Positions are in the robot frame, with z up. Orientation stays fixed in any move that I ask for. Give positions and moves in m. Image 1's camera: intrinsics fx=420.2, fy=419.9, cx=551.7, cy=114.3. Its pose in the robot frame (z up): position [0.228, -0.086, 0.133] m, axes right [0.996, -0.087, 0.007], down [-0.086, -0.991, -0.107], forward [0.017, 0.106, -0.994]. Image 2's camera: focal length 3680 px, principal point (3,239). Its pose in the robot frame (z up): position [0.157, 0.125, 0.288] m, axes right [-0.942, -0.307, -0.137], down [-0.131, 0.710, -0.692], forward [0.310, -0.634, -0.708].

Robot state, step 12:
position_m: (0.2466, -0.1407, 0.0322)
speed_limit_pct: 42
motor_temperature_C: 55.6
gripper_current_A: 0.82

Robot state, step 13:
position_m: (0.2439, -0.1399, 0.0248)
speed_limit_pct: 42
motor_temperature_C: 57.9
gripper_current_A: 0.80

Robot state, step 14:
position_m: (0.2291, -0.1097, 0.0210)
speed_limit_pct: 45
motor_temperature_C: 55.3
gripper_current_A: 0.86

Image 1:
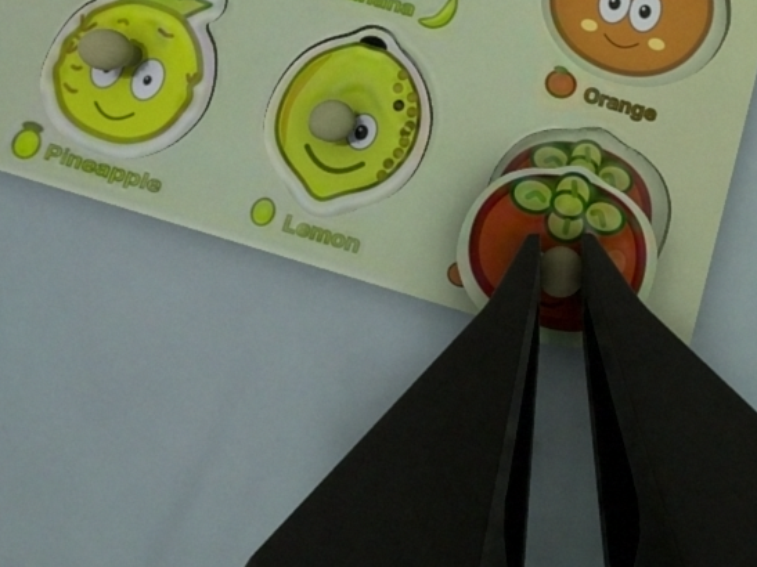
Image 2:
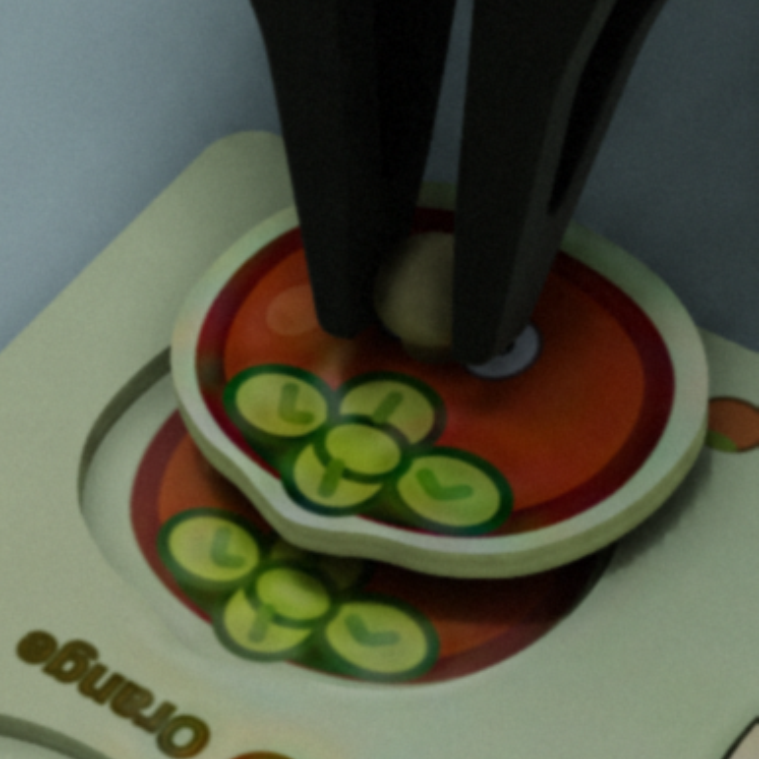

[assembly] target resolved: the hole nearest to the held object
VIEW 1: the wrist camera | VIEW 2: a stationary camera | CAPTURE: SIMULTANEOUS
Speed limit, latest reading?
45%
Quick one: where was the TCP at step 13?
(0.2439, -0.1399, 0.0248)
